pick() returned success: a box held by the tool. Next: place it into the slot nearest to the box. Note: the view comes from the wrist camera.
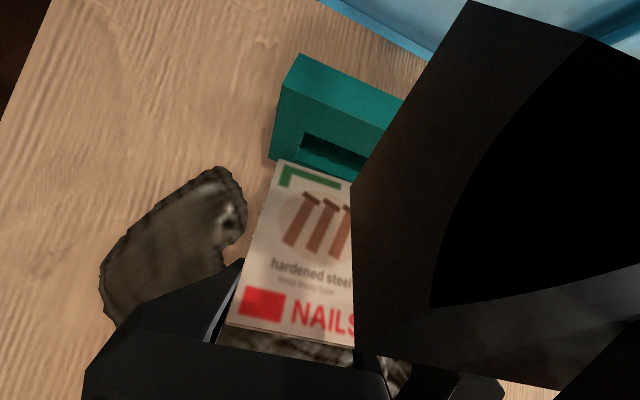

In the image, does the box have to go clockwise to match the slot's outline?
No.

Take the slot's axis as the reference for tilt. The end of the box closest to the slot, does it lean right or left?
It leans left.

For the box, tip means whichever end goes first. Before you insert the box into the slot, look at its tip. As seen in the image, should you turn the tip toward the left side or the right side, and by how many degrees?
The right side, 5 degrees

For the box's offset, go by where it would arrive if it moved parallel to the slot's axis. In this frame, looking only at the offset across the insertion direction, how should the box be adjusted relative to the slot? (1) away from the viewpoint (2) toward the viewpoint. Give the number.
2

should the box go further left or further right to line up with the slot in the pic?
further right

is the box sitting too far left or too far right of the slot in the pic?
too far left

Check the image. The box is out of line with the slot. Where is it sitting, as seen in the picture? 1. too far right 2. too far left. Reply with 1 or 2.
2
